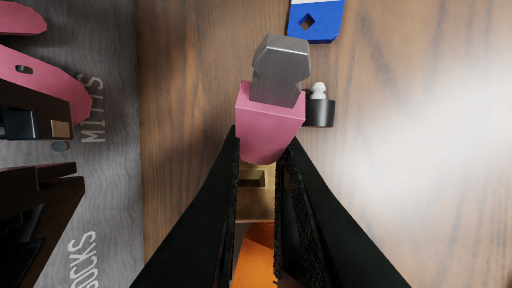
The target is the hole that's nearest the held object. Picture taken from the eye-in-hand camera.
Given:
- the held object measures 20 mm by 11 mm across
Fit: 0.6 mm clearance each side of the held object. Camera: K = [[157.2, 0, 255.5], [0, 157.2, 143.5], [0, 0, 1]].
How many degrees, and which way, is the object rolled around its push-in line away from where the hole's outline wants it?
10° clockwise.
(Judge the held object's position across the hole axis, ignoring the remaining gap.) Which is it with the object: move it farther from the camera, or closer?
Move it closer to the camera, 3.6 mm.
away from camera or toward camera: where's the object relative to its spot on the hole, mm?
away from camera, 3.6 mm
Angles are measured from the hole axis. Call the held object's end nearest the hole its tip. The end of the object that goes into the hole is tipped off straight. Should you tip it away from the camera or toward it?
toward
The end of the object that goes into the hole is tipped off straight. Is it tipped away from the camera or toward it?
away
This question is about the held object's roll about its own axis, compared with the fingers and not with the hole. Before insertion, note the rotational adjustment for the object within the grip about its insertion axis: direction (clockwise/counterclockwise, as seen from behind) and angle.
Counterclockwise, 8°
